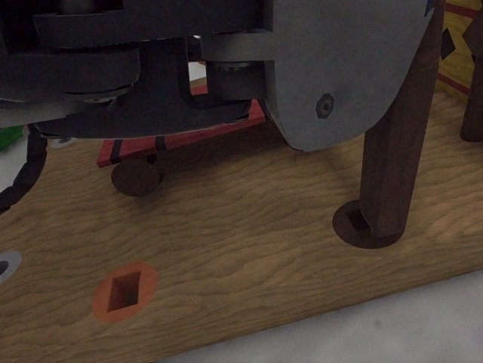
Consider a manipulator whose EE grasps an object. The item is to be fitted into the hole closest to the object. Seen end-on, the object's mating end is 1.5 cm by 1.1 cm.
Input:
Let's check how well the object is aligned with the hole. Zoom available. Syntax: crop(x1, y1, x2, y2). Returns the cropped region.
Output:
crop(263, 100, 483, 320)
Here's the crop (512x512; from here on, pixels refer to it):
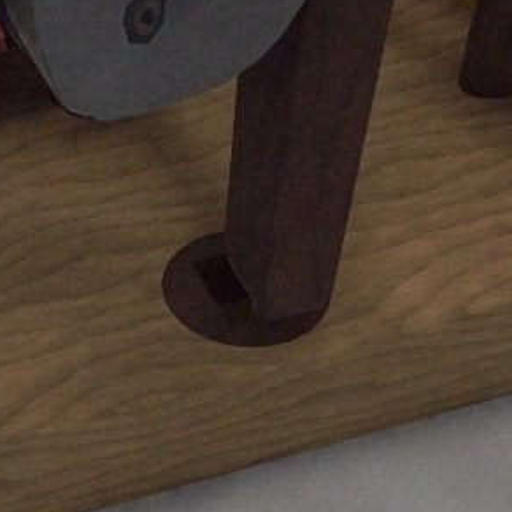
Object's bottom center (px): (272, 287)
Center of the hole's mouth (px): (243, 284)
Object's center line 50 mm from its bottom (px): (313, 5)
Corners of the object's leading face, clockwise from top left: (227, 265), (281, 254), (322, 311), (263, 324)
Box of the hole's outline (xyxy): [193, 246, 299, 326]
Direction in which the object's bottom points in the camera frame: [0.15, 0.78, 0.61]
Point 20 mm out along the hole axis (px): (245, 199)
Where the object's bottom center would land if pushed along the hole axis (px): (271, 315)
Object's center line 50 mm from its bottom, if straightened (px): (287, 11)
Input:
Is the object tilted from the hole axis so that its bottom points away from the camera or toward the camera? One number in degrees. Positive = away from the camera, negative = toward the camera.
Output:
-2
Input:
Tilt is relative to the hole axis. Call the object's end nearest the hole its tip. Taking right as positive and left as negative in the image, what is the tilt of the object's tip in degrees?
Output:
-3°
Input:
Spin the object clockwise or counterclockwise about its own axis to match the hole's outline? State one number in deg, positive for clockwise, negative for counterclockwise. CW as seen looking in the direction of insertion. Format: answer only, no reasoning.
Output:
-1
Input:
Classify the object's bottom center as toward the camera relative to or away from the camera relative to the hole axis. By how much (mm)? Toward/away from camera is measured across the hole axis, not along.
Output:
Toward, 6.5 mm
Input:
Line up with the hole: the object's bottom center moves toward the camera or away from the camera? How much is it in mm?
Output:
Away, 6.5 mm
